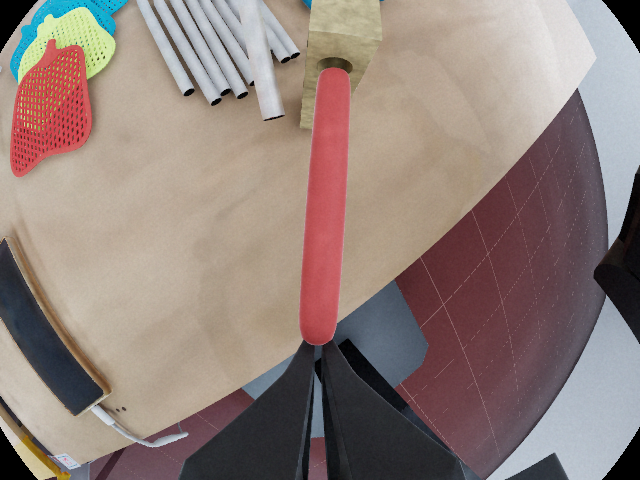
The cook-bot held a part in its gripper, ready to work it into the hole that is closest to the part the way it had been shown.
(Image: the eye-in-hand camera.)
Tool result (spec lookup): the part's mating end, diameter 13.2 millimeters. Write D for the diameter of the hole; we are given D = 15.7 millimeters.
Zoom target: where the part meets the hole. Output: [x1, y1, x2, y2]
[250, 10, 420, 180]
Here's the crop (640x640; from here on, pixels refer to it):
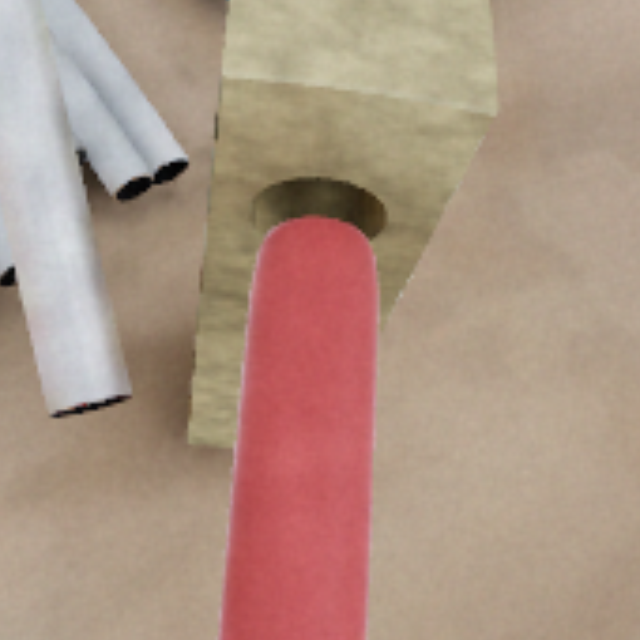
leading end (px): [317, 245]
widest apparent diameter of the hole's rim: 140 px
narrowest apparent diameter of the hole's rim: 73 px
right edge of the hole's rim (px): [387, 220]
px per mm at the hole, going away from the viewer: 4.6
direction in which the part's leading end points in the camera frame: [0.07, -1.00, -0.01]
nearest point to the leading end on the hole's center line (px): [315, 270]
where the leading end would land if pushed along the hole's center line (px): [320, 189]

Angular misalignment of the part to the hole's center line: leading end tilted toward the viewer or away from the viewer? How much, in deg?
away, 4°

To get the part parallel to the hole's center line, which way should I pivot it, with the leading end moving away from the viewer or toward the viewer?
toward

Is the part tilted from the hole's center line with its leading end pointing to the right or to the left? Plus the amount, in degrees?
right, 1°

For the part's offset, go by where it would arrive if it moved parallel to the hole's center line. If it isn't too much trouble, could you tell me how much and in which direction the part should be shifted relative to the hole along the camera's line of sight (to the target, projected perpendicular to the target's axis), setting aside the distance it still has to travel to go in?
5.5 mm away from the camera

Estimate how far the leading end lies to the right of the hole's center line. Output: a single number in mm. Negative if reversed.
0.2
